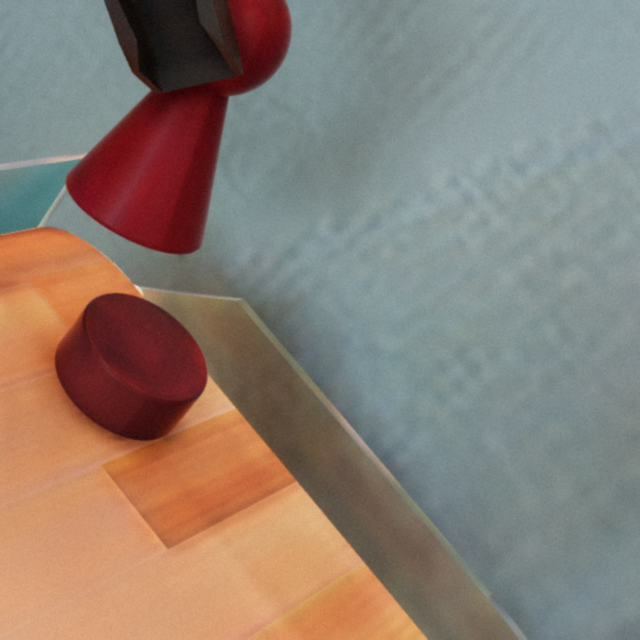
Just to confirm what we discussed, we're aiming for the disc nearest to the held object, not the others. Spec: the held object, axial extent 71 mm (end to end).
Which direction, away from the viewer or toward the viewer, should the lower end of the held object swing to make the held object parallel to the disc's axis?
away
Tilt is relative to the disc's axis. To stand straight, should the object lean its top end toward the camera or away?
toward
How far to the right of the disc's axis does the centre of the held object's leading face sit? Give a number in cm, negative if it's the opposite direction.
-2.46
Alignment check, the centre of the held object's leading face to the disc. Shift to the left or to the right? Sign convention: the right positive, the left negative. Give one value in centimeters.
2.46
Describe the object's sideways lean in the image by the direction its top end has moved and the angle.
Left, 9°
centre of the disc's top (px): (148, 345)
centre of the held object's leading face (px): (133, 213)
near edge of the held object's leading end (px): (111, 233)
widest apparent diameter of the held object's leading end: 152 px
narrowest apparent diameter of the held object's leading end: 53 px
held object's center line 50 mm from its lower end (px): (220, 45)
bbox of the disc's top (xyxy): [84, 291, 208, 402]
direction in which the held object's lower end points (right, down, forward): [-0.48, 0.81, 0.35]
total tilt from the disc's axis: 13 deg
